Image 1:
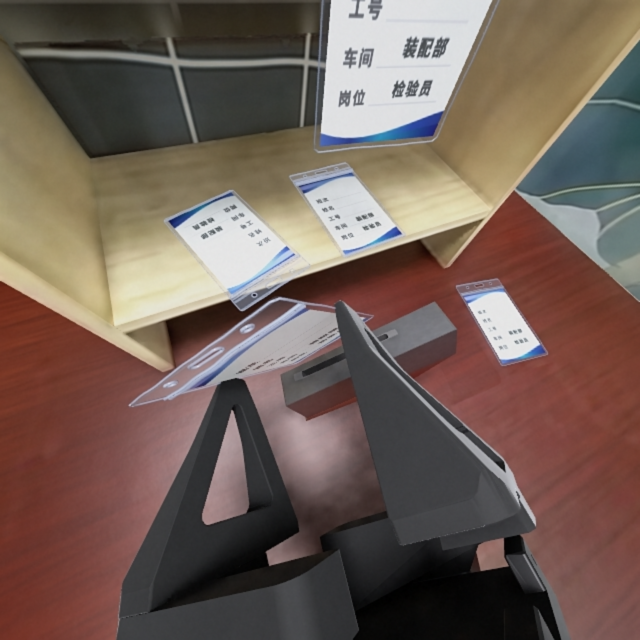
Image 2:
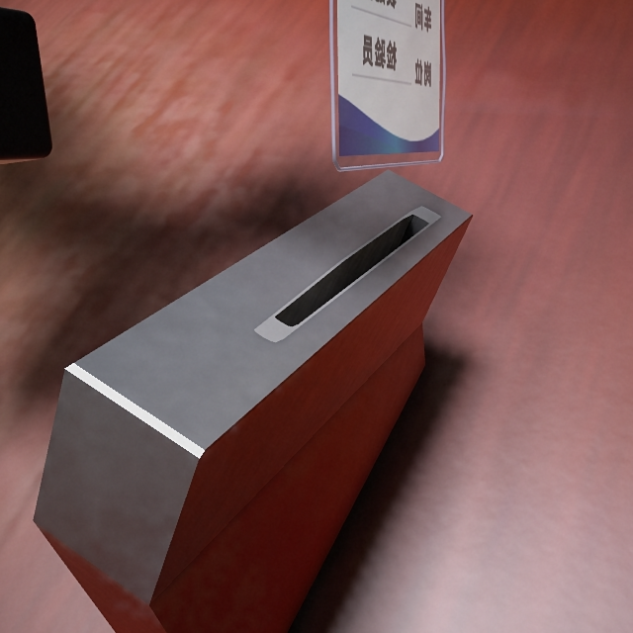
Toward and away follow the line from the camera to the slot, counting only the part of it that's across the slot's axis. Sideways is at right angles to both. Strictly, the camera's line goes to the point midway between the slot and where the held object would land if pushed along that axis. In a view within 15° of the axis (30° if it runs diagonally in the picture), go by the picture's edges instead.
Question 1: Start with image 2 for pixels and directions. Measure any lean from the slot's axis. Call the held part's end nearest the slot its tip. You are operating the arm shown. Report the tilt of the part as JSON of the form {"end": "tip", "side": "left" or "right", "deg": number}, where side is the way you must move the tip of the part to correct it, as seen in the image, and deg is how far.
{"end": "tip", "side": "left", "deg": 23}

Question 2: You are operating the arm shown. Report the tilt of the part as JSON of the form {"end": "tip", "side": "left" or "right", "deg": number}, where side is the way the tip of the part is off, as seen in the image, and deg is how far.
{"end": "tip", "side": "right", "deg": 23}

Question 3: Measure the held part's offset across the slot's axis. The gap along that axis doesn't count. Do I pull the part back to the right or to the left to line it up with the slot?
right

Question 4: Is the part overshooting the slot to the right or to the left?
left

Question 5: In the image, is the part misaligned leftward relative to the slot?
Yes

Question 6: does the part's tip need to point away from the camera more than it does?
yes

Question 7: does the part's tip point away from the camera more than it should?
no

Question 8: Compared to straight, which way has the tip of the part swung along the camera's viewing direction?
Toward the camera
